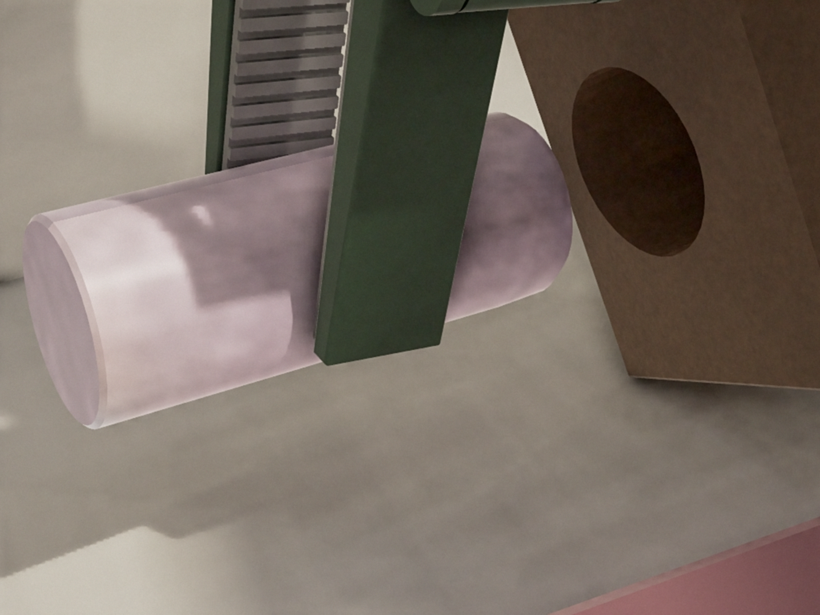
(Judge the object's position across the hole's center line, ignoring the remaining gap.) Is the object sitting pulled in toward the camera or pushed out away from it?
Pushed out away from the camera, 12 mm.

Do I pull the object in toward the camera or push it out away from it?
Pull it in toward the camera, 12 mm.

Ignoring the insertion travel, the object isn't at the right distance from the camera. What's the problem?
It's too far from the camera.

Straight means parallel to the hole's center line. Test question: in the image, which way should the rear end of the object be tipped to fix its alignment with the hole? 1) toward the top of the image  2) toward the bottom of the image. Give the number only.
2

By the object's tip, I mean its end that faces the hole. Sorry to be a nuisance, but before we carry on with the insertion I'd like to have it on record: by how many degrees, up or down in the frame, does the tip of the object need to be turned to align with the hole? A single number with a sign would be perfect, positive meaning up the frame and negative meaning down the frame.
+8°
